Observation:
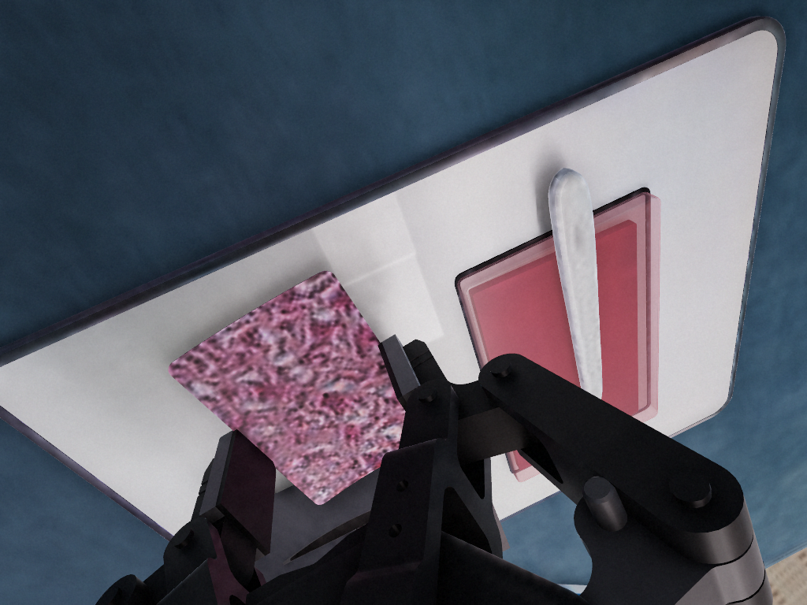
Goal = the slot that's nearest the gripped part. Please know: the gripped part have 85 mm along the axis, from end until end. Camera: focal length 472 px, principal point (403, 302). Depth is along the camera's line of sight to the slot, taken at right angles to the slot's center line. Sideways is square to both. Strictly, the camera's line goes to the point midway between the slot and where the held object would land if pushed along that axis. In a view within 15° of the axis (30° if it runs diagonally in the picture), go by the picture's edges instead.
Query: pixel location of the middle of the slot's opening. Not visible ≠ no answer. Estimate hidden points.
(356, 522)
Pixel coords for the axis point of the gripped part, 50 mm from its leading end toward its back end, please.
(311, 390)
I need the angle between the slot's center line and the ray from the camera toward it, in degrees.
35 deg
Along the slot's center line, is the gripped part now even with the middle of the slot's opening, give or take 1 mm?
No
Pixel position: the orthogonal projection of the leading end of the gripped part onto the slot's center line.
(341, 503)
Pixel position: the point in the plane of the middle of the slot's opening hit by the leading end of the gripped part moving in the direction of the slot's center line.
(393, 489)
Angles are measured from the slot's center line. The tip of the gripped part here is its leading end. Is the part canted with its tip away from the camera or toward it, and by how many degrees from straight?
Tip toward the camera, 4°
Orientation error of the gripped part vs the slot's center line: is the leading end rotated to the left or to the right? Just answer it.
Right
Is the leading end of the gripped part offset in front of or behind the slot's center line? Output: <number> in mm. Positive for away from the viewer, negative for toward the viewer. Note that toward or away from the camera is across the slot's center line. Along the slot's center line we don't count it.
0.7
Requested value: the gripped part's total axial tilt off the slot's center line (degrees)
7 deg
